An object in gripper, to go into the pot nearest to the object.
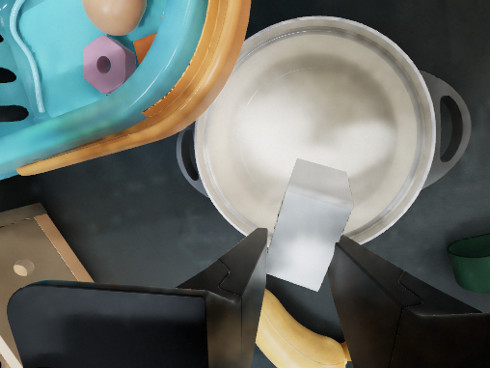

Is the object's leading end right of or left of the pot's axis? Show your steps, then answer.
Leading end at (308, 201), pot at (301, 145)
Gap along the axis ≈ 15.1 mm
Pushed straight in, it lands at (310, 193)
Its miss has a component of 10.3 px right
Scale that way ≈ 2.06 px/mm
Offset = 10.3 / 2.06 = 5.0 mm
Final answer: Right
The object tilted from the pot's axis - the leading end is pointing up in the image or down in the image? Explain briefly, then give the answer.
Leading end at (308, 201)
30 mm back along its center line: (304, 234)
If it were straight, that would be at (304, 221)
The difference has a component of 12.9 px down in the image
At about 2.7 px/mm, that's 12.9 / 2.7 = 4.8 mm
Its rear end leans asin(4.8 / 30) = 9° that way, so its leading end points up in the image
Final answer: Up
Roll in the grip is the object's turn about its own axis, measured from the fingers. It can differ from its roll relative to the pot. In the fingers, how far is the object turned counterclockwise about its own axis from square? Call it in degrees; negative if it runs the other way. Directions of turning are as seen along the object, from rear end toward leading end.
-12
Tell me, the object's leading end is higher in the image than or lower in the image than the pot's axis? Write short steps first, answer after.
Leading end at (308, 201), pot at (301, 145)
Gap along the axis ≈ 15.1 mm
Pushed straight in, it lands at (310, 193)
Its miss has a component of 48.5 px down in the image
Scale that way ≈ 2.01 px/mm
Offset = 48.5 / 2.01 = 24.1 mm
Final answer: Lower
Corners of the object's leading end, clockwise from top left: (297, 157), (346, 170), (319, 241), (276, 227)
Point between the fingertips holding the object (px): (291, 242)
